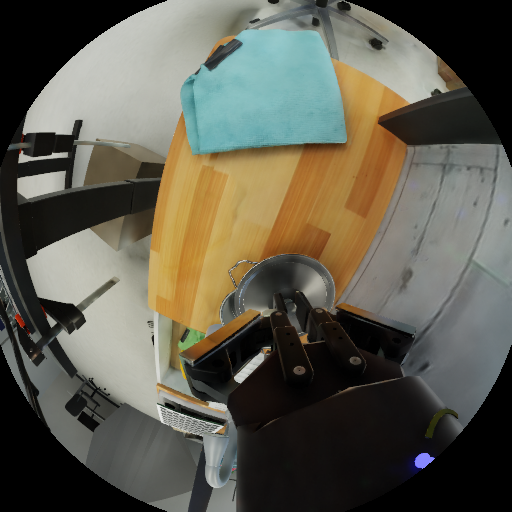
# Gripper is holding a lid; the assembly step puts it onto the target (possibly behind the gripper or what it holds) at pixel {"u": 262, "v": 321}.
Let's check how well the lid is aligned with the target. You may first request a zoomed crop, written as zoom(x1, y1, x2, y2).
zoom(140, 130, 400, 390)
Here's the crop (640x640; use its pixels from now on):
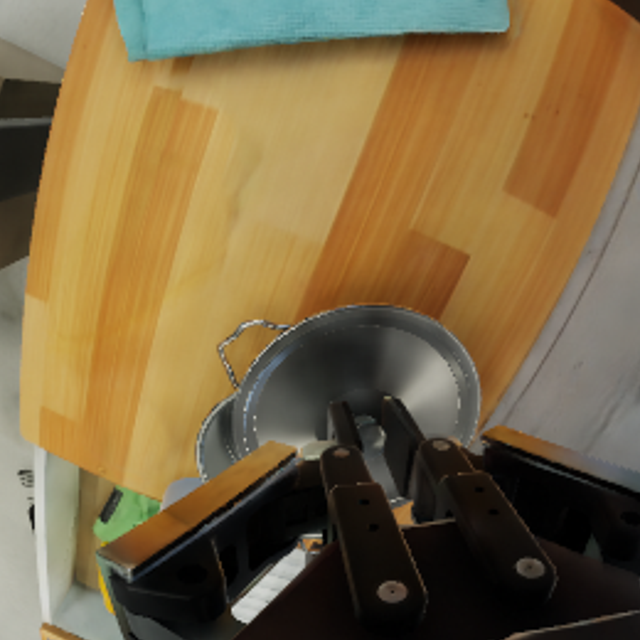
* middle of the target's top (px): (301, 471)
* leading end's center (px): (360, 422)
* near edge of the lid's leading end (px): (367, 302)
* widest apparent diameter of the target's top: 217 px
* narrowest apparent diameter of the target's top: 161 px
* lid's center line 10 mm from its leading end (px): (364, 437)
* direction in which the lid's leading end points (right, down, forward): [-0.02, -0.33, 0.94]
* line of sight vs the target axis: 42°
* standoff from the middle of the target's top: 7.9 mm
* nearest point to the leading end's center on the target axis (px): (300, 483)
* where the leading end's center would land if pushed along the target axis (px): (359, 411)
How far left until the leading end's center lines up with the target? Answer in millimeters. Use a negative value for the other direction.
+23.3
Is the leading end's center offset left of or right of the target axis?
right
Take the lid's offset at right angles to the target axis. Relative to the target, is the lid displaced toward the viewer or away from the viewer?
Toward the viewer
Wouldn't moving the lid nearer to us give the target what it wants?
No
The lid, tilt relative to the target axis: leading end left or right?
left
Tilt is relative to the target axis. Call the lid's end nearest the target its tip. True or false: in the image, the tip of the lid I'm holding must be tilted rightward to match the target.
True
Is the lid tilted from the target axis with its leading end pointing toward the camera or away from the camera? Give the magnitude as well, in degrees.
away, 3°
